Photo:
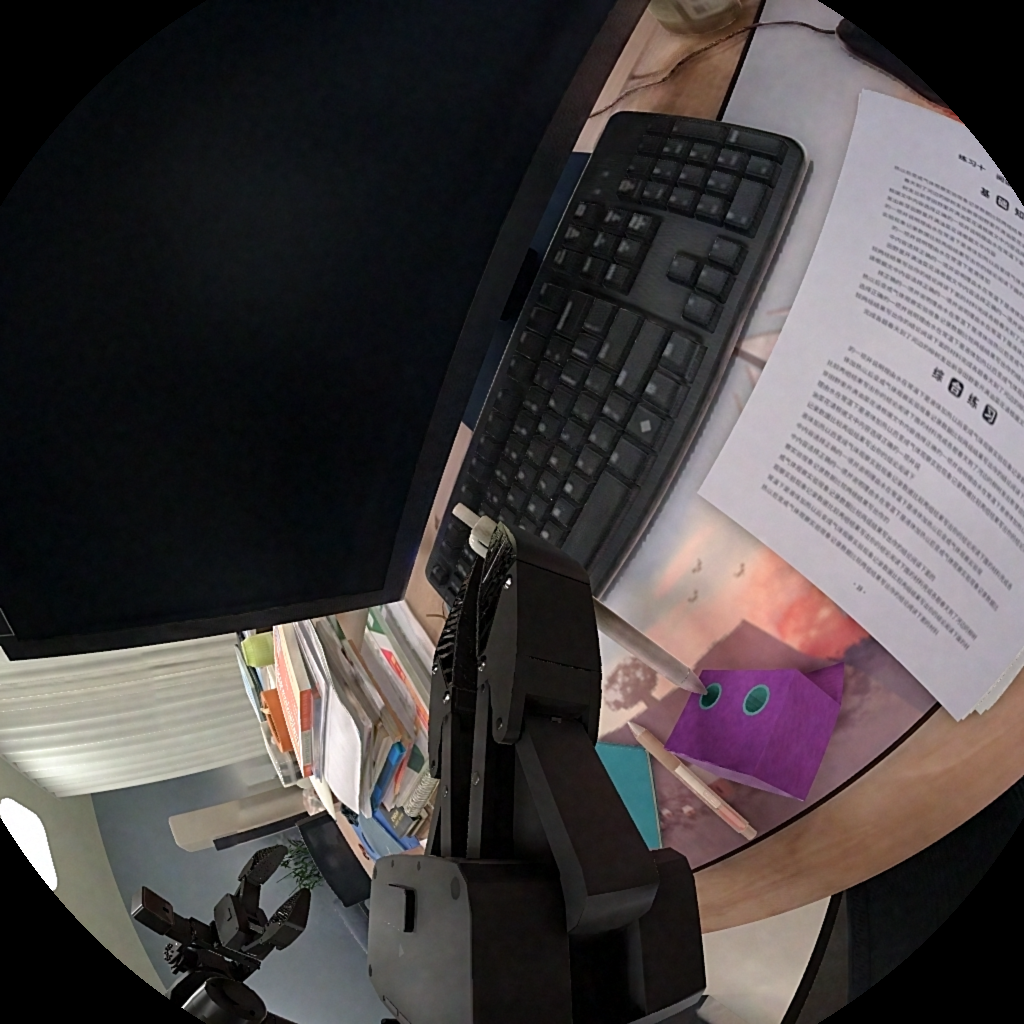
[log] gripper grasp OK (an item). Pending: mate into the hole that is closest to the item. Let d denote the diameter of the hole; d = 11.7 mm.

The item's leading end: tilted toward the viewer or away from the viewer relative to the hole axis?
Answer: toward
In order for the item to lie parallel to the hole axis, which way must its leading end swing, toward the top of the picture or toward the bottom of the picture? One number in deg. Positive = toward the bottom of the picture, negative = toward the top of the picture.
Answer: -2
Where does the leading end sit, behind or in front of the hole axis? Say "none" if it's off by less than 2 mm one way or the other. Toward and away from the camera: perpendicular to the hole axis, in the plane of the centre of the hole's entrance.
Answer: none
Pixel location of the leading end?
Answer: (706, 693)
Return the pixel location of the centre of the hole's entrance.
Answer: (710, 696)
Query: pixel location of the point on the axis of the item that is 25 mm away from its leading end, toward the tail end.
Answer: (670, 667)
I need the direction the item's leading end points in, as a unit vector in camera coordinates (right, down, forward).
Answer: [0.80, 0.60, -0.07]
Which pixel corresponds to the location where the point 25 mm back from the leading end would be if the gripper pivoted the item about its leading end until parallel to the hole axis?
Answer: (670, 670)
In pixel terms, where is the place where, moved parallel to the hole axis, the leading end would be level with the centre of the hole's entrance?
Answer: (710, 695)
